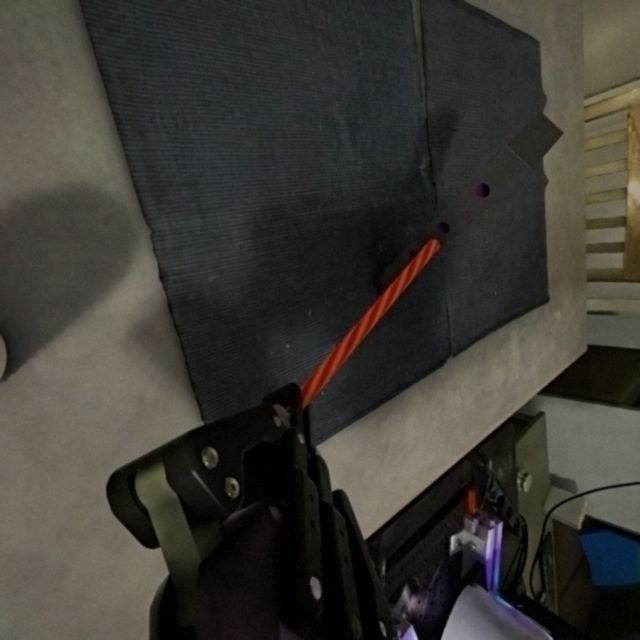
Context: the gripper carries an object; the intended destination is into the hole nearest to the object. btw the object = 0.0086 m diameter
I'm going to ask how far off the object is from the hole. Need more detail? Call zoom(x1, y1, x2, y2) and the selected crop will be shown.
zoom(400, 170, 500, 270)
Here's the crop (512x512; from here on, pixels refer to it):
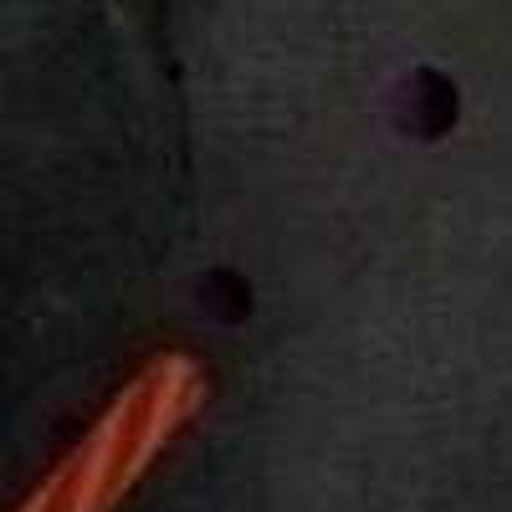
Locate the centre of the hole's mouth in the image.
[222, 294]
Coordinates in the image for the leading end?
[176, 379]
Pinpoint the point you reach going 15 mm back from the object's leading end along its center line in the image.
[129, 435]
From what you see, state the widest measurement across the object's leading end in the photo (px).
59
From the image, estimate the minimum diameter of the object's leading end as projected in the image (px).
47
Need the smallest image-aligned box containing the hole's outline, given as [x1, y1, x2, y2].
[190, 263, 255, 325]
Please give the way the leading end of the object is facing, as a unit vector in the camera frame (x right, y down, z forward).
[0.61, -0.63, 0.48]
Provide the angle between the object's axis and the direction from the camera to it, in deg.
40
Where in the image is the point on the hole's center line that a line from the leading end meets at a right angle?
[144, 376]
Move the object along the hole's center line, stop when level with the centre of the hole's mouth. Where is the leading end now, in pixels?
[254, 296]
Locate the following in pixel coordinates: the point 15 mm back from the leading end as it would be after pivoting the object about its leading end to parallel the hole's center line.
[124, 435]
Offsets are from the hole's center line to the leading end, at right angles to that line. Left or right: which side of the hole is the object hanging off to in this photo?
right
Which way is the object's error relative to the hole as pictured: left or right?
Right
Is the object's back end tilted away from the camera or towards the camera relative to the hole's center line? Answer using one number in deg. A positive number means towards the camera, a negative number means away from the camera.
3
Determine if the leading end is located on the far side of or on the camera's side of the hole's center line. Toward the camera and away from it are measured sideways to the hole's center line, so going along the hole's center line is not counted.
Camera's side
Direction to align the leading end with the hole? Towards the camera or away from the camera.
Away
